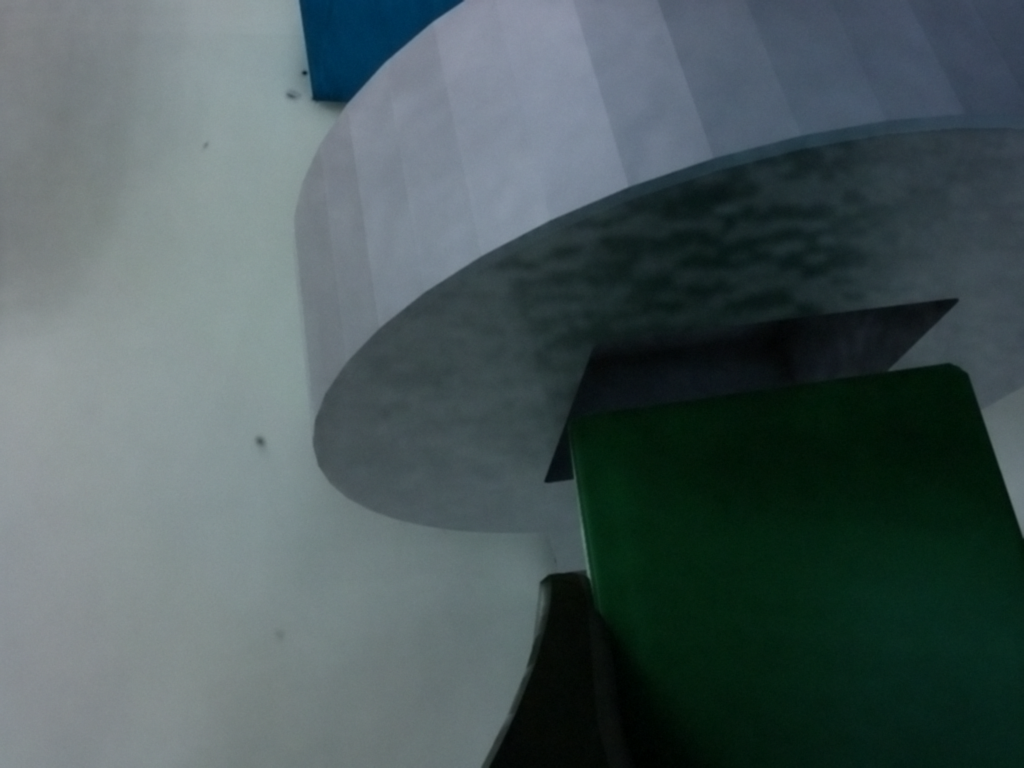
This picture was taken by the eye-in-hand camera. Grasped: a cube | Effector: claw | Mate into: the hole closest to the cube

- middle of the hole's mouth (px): (724, 403)
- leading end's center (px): (737, 447)
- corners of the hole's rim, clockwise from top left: (594, 342), (963, 297), (812, 443), (543, 483)
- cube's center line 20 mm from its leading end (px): (767, 581)
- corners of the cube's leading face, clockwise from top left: (566, 413), (967, 356), (860, 471), (577, 510)
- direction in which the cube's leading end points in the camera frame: [-0.11, -0.92, 0.38]
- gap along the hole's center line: 0.0091 m
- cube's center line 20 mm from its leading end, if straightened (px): (778, 578)
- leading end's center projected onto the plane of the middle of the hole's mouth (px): (720, 392)
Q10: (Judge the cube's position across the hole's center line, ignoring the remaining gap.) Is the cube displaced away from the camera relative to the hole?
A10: No
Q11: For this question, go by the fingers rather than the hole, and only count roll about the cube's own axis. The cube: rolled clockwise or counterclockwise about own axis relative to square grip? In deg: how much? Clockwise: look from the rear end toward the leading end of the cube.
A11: 9 degrees counterclockwise
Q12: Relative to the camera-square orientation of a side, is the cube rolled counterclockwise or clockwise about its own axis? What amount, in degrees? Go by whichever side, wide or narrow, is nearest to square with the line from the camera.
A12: 11 degrees clockwise
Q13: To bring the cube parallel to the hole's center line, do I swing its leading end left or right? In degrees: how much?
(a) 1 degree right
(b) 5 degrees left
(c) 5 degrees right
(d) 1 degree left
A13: b
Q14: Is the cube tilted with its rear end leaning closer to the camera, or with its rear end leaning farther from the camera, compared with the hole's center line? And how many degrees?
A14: 1 degree farther
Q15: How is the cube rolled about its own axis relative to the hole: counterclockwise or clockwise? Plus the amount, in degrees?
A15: 11 degrees counterclockwise
